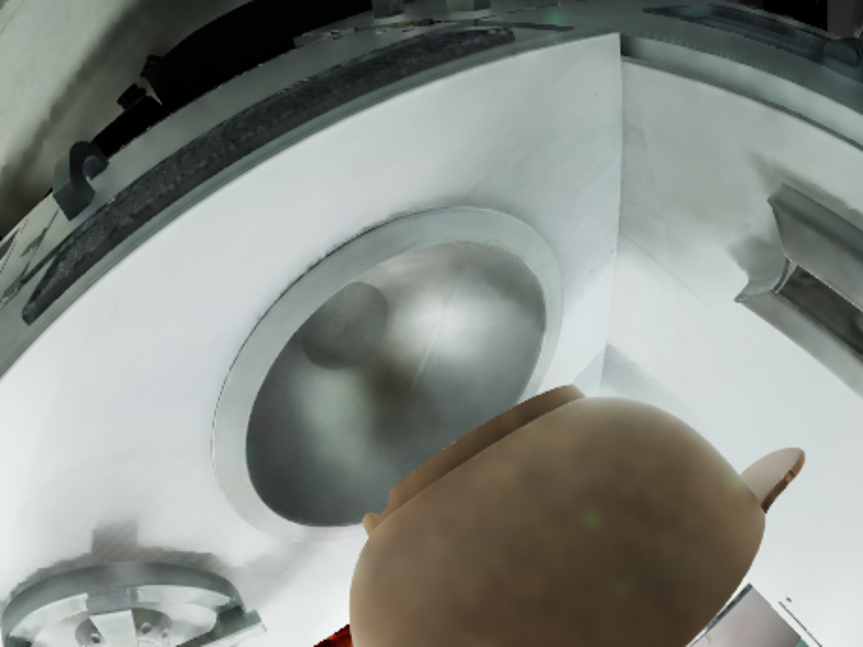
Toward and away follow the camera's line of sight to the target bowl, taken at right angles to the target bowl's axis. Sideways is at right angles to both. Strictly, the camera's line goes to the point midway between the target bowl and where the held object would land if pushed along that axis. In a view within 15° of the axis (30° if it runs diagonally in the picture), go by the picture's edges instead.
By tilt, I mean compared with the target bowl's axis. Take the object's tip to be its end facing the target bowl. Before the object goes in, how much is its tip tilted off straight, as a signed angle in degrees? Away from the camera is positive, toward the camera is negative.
-14.3°
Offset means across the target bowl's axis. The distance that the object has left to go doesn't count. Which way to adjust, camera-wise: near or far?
Far.
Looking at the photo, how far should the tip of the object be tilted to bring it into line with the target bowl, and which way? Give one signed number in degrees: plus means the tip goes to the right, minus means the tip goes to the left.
-9.3°
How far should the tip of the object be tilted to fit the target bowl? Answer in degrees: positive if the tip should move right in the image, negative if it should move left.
-9.3°
